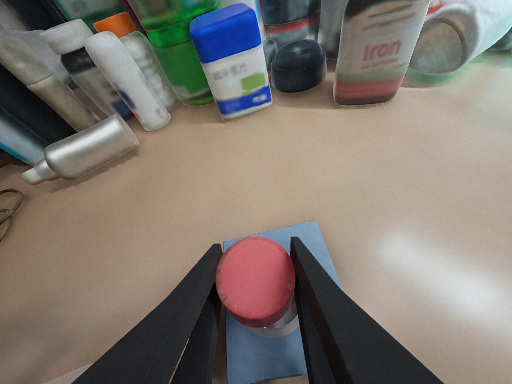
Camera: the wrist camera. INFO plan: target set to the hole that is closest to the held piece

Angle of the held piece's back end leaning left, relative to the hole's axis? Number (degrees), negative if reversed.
-9
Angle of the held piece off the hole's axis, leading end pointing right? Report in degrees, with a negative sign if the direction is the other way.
-9
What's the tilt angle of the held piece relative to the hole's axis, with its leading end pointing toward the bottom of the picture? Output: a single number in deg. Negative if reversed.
4
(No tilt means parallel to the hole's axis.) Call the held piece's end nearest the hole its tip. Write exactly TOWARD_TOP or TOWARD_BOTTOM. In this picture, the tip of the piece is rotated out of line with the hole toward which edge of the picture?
TOWARD_BOTTOM
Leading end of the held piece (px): [257, 284]
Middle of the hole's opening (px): [270, 288]
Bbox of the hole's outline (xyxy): [239, 256, 303, 328]
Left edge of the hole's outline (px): [239, 290]
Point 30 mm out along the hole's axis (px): [257, 274]
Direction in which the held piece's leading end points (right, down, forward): [0.08, 0.66, 0.75]
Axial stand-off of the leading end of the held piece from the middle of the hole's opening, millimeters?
Can't tell exactly from nearly end-on: probably 7 to 19 mm. A look from the side would settle it.
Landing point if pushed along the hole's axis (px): [264, 291]
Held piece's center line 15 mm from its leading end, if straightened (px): [249, 276]
